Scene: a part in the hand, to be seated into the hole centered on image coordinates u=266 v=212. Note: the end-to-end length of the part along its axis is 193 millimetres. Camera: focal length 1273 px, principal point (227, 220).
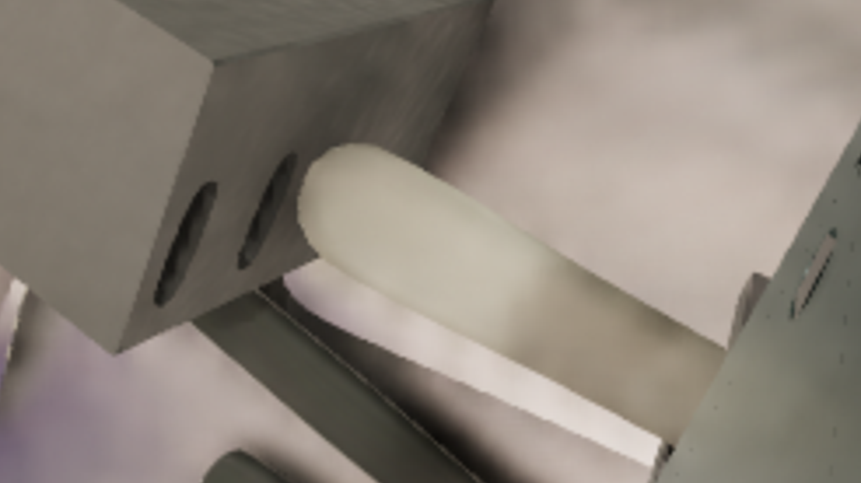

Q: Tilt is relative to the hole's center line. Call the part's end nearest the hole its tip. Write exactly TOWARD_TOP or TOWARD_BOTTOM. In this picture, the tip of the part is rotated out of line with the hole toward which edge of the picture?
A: TOWARD_BOTTOM
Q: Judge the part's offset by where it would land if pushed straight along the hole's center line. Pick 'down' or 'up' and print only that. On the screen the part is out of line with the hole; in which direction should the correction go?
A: down
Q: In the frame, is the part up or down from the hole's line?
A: It's up from the line in the frame.
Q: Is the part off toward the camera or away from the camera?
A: toward the camera
